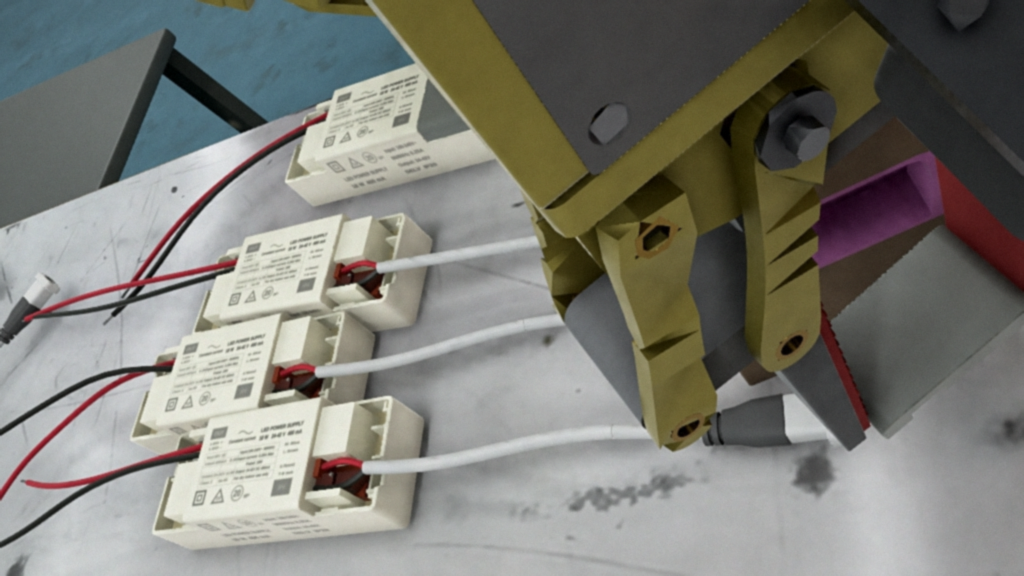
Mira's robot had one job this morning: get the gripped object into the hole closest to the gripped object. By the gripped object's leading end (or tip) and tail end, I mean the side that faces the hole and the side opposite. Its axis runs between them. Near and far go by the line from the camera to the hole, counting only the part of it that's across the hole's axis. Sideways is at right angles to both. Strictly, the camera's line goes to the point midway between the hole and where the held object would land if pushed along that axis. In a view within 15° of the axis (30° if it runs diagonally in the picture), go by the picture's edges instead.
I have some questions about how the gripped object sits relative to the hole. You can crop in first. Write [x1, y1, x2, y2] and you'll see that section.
[640, 120, 1000, 480]
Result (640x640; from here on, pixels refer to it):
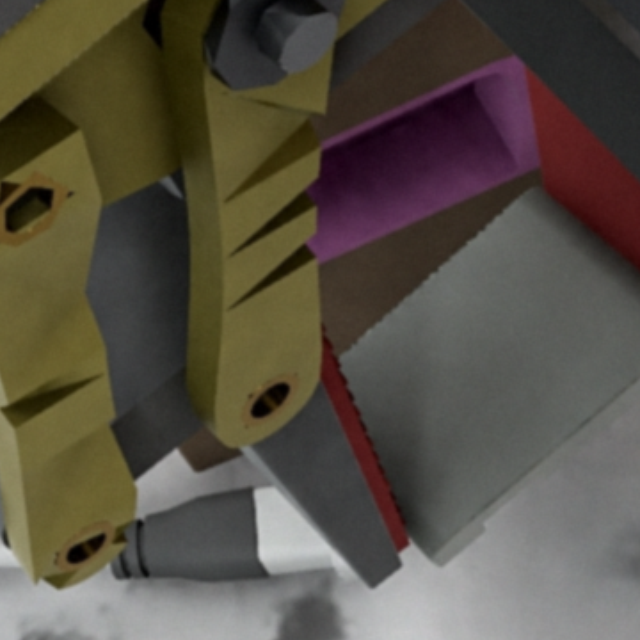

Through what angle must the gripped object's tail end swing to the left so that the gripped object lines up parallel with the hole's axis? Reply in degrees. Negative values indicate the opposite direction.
19

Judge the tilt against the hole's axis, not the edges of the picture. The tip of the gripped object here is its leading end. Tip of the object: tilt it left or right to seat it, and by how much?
Right by 19°

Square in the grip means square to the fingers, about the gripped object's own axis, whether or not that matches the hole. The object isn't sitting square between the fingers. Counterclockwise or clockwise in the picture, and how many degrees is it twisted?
Counterclockwise, 9°

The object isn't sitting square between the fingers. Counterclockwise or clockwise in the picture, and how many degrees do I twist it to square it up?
Clockwise, 9°

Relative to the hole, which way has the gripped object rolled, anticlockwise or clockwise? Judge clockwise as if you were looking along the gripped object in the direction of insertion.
Anticlockwise

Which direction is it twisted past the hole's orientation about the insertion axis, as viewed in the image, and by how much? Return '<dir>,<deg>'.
counterclockwise,6

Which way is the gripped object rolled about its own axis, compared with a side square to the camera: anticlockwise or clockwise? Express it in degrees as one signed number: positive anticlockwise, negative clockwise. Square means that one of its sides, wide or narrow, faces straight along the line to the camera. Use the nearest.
-4

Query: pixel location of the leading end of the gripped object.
(421, 314)

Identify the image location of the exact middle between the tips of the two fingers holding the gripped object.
(484, 370)

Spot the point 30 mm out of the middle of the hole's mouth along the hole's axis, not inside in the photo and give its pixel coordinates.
(447, 367)

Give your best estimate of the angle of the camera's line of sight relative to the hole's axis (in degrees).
54

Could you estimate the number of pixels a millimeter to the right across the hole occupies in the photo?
7.9

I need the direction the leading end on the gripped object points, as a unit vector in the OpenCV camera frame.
[-0.50, -0.67, 0.55]

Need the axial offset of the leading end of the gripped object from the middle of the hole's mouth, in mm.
22.0

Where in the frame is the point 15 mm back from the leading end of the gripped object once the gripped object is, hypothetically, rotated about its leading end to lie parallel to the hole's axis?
(470, 411)

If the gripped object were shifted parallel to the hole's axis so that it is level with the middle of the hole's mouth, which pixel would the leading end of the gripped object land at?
(357, 186)

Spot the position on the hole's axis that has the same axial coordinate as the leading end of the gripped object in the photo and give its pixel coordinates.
(421, 317)
